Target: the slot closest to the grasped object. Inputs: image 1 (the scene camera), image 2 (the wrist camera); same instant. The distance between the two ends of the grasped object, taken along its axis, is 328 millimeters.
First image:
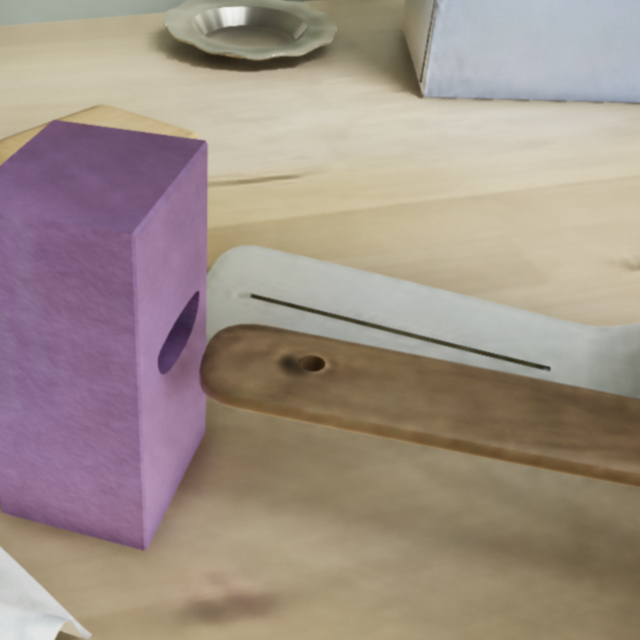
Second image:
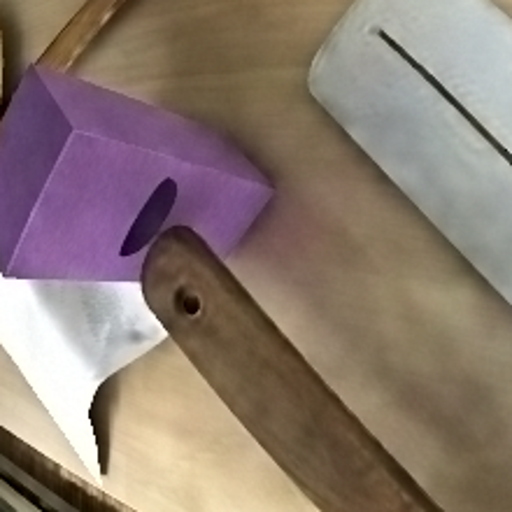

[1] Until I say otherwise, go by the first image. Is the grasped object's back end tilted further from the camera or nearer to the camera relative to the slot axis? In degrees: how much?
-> further, 1°
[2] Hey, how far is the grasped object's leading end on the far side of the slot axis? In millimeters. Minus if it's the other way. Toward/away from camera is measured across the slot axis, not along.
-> -2.6
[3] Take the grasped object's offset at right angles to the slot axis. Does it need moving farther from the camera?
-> Yes.
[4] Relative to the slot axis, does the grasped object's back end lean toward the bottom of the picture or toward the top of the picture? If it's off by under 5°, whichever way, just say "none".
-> none
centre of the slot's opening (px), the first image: (179, 335)
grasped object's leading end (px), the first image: (206, 361)
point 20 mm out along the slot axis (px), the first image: (261, 351)
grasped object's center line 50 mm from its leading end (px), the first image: (426, 405)
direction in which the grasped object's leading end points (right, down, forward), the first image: [-0.95, -0.17, 0.27]
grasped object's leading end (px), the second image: (160, 249)
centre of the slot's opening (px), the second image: (150, 219)
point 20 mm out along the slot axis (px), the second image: (183, 262)
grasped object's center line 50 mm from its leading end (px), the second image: (258, 370)
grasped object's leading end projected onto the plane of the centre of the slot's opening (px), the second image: (148, 232)
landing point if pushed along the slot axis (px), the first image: (172, 354)
